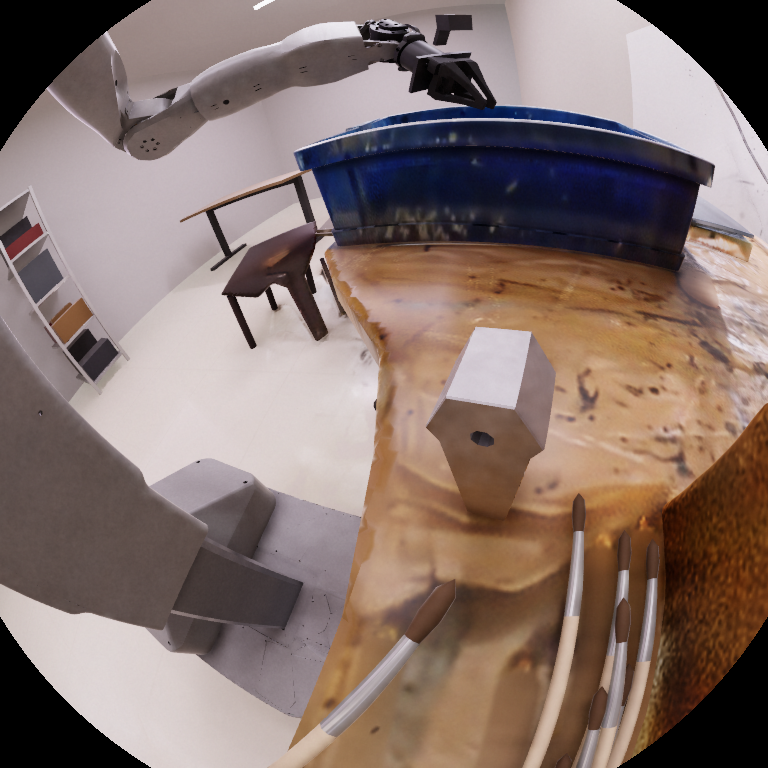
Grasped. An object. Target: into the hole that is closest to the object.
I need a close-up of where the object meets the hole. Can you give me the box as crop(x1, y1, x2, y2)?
crop(270, 360, 600, 690)
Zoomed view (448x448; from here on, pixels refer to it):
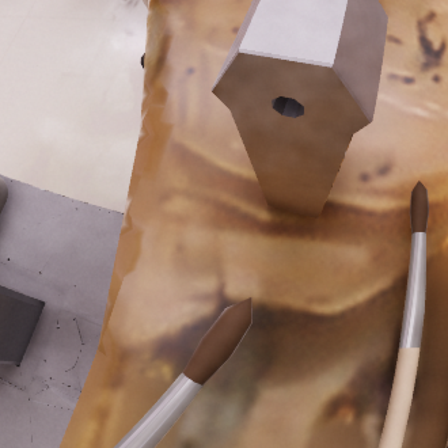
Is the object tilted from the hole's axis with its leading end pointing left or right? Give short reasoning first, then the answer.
Leading end at (251, 296)
30 mm back along its center line: (154, 426)
If it were straight, that would be at (176, 443)
The difference has a component of 27.4 px left
At about 5.79 px/mm, that's 27.4 / 5.79 = 4.7 mm
Its rear end leans asin(4.7 / 30) = 9° that way, so its leading end points right
Answer: right
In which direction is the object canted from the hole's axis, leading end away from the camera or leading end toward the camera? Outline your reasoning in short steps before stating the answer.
If it were straight, the object would be seen about 83° from end-on
It's seen about 89° from end-on
Its rear end leans 89 - 83 = 6° away from the camera, so its leading end points toward the camera
Answer: toward
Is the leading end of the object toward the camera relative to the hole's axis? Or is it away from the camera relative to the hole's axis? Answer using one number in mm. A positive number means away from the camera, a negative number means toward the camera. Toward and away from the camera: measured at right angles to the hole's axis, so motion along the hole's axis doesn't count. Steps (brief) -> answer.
Leading end at (251, 296), hole at (288, 107)
Gap along the axis ≈ 34.6 mm
Pushed straight in, it lands at (310, 137)
Its miss has a component of 21.8 px away from the camera
Scale that way ≈ 2.56 px/mm
Offset = 21.8 / 2.56 = 8.5 mm
Answer: 8.5
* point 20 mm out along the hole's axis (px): (253, 200)
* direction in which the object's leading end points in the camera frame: [0.56, -0.72, 0.41]
